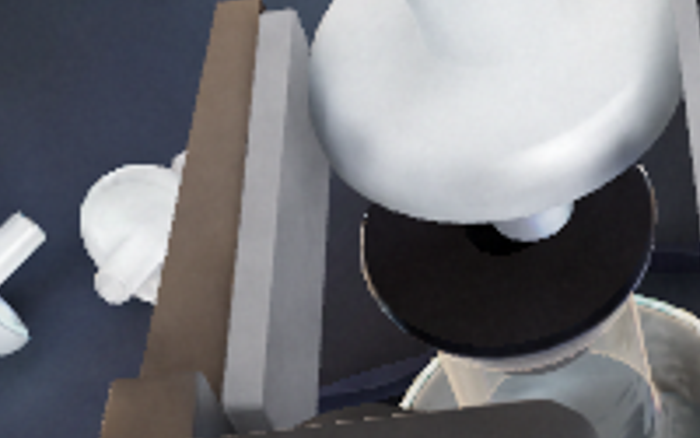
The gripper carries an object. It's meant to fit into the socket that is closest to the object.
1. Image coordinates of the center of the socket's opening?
(505, 220)
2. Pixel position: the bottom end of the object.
(532, 211)
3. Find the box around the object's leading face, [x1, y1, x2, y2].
[491, 179, 573, 243]
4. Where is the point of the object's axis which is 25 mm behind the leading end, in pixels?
(486, 32)
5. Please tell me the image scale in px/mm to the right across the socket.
9.0
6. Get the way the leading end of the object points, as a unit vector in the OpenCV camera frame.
[0.15, 0.65, 0.74]
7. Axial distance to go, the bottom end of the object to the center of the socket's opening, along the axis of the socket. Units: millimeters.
13.1 mm
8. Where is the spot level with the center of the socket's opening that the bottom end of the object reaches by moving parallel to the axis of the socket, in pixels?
(552, 283)
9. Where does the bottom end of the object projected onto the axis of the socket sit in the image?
(483, 147)
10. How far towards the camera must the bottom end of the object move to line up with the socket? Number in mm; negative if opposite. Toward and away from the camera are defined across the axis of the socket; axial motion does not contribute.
-9.9
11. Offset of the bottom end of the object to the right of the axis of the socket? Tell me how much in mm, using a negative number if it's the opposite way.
3.0
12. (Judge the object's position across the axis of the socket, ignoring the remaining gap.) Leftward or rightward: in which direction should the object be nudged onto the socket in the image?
Leftward
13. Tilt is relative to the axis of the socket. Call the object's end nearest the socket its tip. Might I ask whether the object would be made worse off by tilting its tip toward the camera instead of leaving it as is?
Yes
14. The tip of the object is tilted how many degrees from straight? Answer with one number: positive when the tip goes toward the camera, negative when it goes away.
+3.8°
